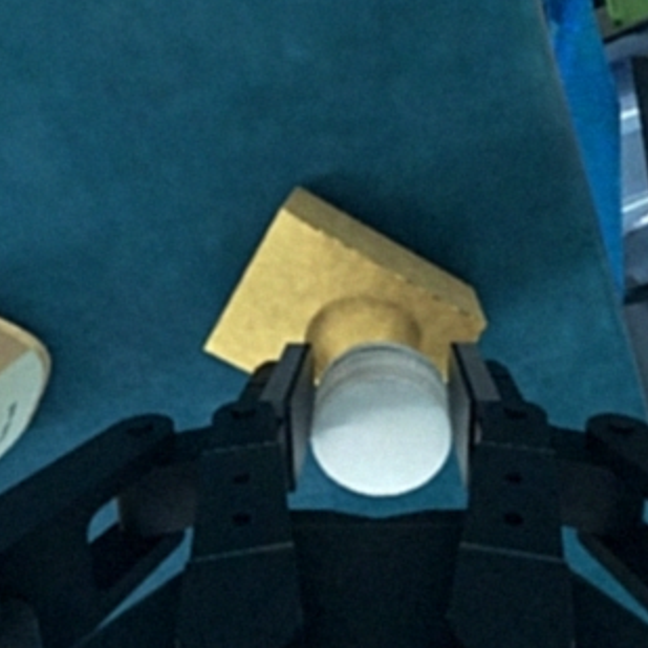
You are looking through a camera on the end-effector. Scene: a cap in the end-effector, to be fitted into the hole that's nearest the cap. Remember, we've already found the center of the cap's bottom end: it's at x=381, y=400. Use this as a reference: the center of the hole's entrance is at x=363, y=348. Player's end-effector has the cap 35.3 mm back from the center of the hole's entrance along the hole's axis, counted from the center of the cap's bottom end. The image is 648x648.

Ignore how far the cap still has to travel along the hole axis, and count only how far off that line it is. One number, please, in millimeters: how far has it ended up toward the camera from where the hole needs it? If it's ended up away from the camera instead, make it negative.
+2 mm
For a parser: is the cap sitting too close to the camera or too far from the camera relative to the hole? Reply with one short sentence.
It is too close to the camera.
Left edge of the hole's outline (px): x=303, y=345
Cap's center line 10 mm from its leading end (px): x=381, y=420
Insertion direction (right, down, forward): [0.01, -0.36, 0.93]
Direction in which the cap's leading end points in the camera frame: [0.00, -0.36, 0.93]
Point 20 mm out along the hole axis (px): x=360, y=377
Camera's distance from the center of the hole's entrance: 19.7 cm
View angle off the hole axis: 27 degrees
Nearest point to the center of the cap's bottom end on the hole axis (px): x=358, y=405
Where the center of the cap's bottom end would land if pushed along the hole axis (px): x=382, y=344
